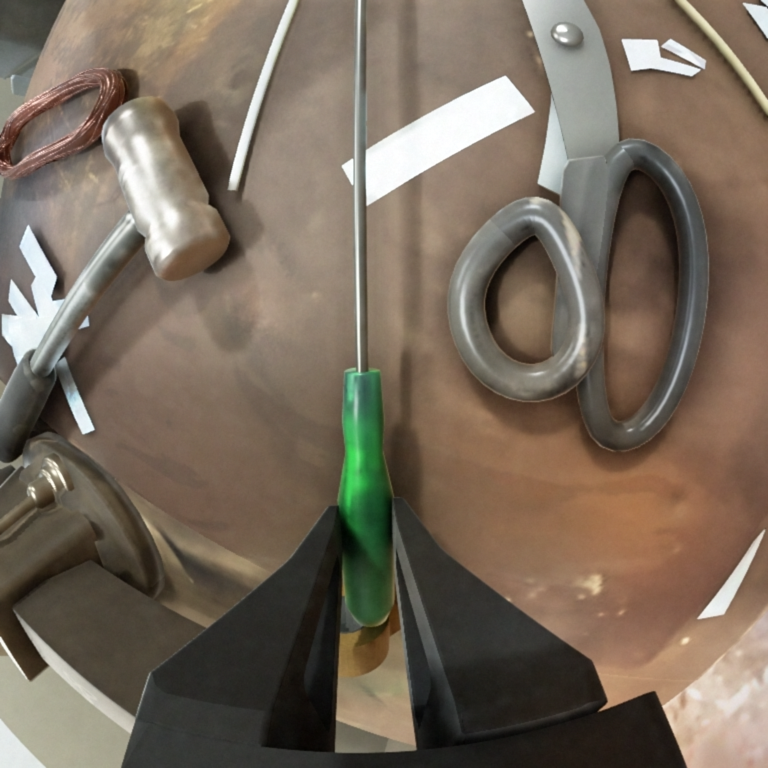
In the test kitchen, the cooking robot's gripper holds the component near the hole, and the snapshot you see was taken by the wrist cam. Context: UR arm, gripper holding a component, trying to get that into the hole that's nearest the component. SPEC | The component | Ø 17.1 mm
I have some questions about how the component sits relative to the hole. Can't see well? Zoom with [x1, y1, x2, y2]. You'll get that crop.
[260, 440, 480, 660]
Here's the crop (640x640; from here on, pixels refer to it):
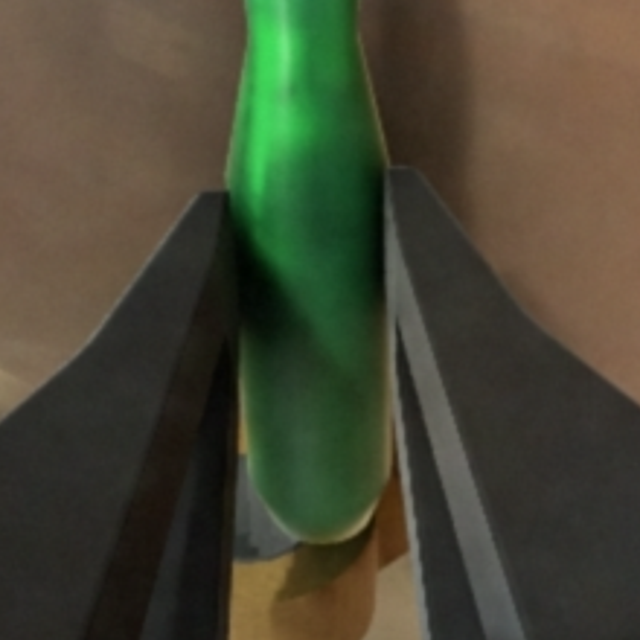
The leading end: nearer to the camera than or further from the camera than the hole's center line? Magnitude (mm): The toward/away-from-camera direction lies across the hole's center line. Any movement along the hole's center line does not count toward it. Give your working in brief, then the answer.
Leading end at (321, 511), hole at (246, 506)
Gap along the axis ≈ 1.3 mm
Pushed straight in, it lands at (321, 517)
Its miss has a component of 13.9 px nearer to the camera
Scale that way ≈ 5.67 px/mm
Offset = 13.9 / 5.67 = 2.5 mm
Final answer: nearer, 2.5 mm
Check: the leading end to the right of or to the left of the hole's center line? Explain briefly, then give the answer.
Leading end at (321, 511), hole at (246, 506)
Gap along the axis ≈ 1.3 mm
Pushed straight in, it lands at (321, 517)
Its miss has a component of 74.8 px to the right
Scale that way ≈ 7.92 px/mm
Offset = 74.8 / 7.92 = 9.4 mm
Final answer: right
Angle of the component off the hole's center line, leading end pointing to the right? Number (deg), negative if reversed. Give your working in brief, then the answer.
Leading end at (321, 511)
50 mm back along its center line: (309, 190)
If it were straight, that would be at (317, 191)
The difference has a component of 8.7 px to the left
At about 9.85 px/mm, that's 8.7 / 9.85 = 0.9 mm
Its back end leans asin(0.9 / 50) = 1° that way, so its leading end points to the right
Final answer: +1
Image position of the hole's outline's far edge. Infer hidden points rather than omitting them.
(245, 457)
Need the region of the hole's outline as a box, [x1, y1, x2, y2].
[176, 458, 316, 557]
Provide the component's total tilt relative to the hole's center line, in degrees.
1°
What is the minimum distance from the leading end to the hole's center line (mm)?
9.8 mm
